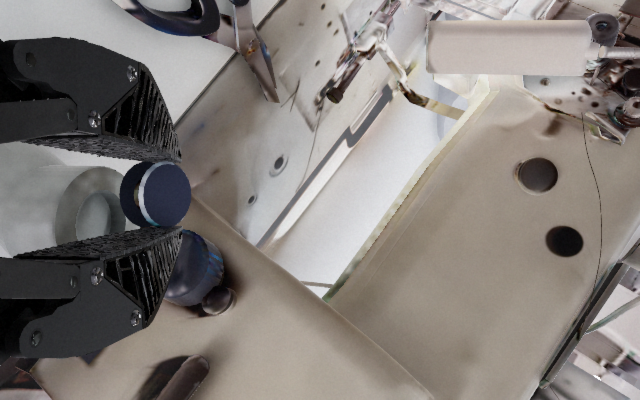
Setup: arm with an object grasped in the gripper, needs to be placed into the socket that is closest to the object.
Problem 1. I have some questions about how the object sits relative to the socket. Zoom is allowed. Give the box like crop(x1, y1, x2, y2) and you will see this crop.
crop(10, 30, 260, 280)
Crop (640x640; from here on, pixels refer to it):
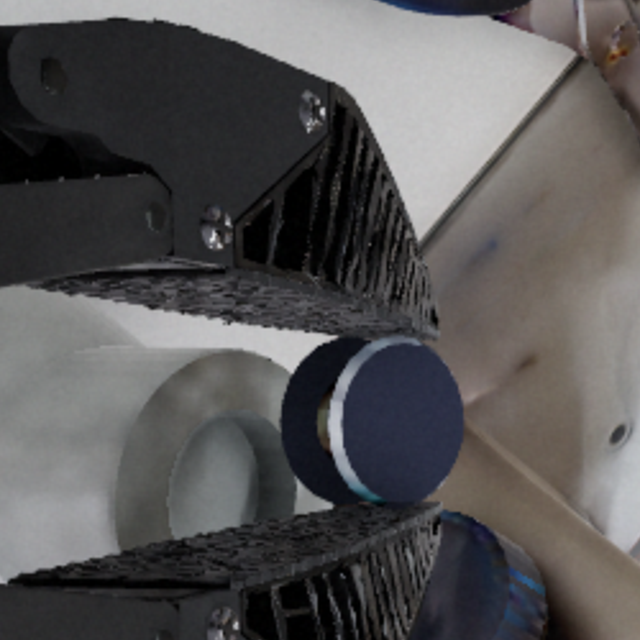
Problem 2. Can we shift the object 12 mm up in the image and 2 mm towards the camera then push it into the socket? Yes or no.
No. That move goes the wrong way. Tilt the object's back end 11° away from the camera, pivoting on its leading end. Shift the object 12 mm down in the image and 2 mm towards the camera. Then guide it straight in.
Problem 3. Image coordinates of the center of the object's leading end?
(346, 420)
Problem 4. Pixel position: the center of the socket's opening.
(236, 495)
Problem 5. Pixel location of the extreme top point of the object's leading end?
(352, 337)
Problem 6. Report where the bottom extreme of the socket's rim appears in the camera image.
(230, 582)
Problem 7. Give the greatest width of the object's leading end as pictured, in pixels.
168
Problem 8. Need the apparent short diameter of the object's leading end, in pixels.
136
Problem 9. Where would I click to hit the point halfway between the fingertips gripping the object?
(413, 420)
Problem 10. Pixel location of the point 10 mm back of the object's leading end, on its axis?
(391, 422)
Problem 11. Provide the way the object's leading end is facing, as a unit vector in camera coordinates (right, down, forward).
[-0.85, -0.03, 0.52]
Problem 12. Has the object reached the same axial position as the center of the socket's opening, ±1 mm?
no
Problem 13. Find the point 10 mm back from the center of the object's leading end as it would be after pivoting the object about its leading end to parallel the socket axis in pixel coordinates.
(400, 422)
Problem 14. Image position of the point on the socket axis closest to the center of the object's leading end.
(333, 501)
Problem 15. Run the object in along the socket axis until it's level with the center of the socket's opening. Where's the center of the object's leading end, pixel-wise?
(249, 417)
